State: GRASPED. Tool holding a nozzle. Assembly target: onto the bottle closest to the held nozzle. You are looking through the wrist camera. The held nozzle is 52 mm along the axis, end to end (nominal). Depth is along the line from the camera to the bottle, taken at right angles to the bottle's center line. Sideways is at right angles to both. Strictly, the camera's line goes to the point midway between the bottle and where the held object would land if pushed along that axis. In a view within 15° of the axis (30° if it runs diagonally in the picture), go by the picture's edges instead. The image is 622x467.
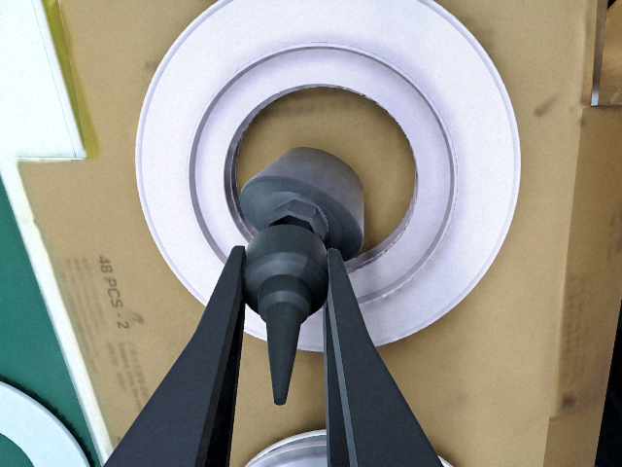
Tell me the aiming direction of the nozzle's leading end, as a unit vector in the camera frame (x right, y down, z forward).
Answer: [-0.02, -0.54, 0.84]

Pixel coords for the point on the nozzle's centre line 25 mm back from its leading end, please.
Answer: (284, 313)

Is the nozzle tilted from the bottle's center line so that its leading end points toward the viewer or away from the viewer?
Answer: toward

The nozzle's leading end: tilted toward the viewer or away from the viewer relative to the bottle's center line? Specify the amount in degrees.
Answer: 8.8 degrees toward

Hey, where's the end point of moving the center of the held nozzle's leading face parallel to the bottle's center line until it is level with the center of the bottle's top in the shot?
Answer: (288, 253)

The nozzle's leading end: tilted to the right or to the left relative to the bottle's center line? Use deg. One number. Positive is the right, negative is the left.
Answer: -12.9

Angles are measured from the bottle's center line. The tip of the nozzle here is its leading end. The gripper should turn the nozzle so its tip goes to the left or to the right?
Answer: So the tip goes to the right.

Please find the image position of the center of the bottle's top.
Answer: (291, 241)

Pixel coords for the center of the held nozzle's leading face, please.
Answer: (286, 258)

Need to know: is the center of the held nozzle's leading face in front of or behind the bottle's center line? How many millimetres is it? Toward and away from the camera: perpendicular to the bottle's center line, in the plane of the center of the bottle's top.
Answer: 4.3 mm behind

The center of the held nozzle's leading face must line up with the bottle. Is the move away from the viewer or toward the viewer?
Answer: toward

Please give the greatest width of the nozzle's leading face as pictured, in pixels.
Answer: 82

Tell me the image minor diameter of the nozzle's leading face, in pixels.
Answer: 66
